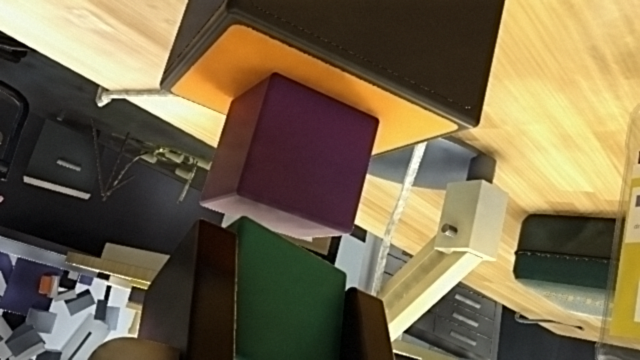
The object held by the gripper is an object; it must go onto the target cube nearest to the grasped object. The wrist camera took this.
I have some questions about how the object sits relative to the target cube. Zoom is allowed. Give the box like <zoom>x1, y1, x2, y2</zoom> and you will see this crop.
<zoom>90, 90, 360, 360</zoom>
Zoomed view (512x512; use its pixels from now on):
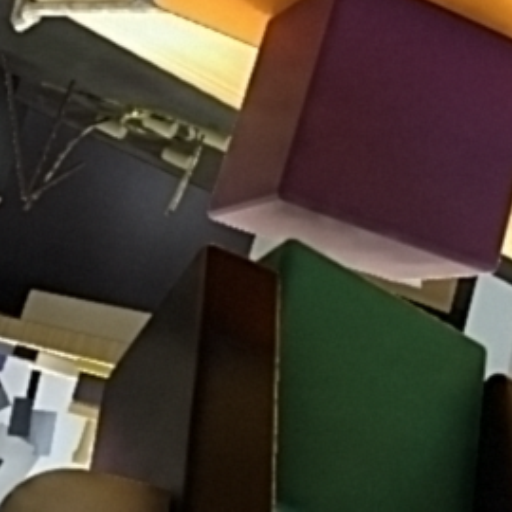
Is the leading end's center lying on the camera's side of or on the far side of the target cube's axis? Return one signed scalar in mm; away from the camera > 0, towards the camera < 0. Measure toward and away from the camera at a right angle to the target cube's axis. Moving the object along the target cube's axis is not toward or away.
-4.4
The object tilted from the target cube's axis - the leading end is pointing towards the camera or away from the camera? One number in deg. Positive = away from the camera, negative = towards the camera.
26
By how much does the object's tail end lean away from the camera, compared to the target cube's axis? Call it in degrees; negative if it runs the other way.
-26
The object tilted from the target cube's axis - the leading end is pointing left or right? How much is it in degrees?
Left, 4°
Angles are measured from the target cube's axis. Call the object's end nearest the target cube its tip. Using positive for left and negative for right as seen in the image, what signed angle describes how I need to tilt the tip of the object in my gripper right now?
-4°
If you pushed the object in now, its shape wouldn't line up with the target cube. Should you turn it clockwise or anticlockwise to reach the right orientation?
Turn it anticlockwise.
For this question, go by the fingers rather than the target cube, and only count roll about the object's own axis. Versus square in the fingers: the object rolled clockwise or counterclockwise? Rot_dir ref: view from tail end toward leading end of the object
Clockwise
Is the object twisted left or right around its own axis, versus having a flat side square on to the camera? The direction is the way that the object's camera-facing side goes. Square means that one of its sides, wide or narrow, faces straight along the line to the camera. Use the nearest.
Right
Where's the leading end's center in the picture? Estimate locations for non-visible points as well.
(319, 336)
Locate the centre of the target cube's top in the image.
(344, 245)
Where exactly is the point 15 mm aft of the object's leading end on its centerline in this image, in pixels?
(293, 470)
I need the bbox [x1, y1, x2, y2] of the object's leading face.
[152, 230, 492, 421]
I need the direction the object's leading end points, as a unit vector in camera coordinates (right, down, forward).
[0.10, -0.76, 0.64]
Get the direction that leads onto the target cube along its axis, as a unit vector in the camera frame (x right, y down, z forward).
[0.25, -0.94, 0.25]
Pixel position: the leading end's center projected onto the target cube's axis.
(317, 339)
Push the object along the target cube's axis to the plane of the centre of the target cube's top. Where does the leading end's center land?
(346, 238)
